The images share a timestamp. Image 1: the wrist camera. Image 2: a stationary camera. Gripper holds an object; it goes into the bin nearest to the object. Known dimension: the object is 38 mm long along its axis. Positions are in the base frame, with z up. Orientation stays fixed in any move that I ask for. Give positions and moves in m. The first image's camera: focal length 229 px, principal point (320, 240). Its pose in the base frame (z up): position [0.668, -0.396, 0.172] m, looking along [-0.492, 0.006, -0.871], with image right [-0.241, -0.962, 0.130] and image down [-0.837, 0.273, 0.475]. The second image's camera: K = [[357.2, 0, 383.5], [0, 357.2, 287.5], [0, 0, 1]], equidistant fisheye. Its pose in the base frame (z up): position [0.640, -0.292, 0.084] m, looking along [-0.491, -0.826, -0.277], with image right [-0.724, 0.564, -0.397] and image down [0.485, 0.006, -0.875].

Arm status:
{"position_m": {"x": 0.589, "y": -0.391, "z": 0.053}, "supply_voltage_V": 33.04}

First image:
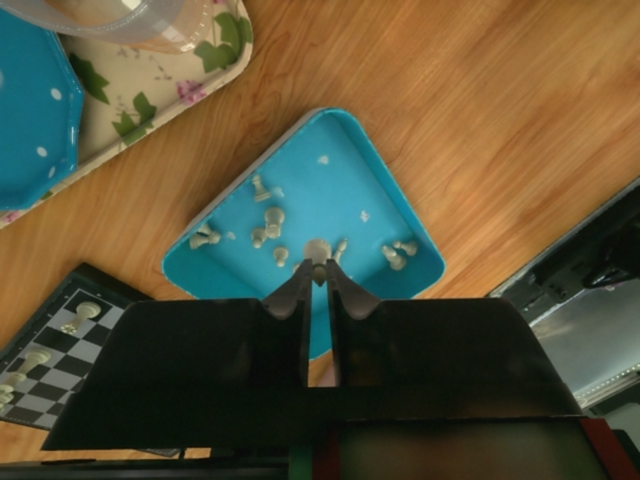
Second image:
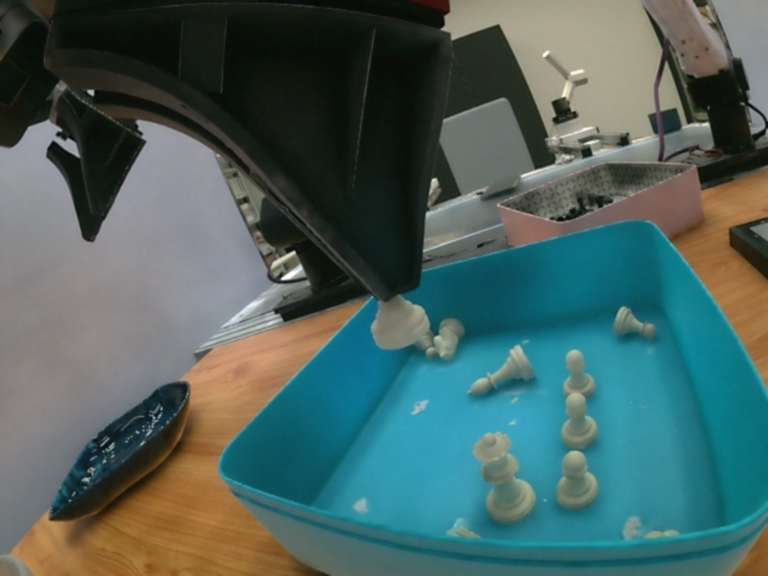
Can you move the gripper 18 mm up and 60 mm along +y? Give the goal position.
{"x": 0.589, "y": -0.331, "z": 0.071}

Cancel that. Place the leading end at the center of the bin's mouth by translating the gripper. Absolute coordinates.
{"x": 0.558, "y": -0.386, "z": 0.036}
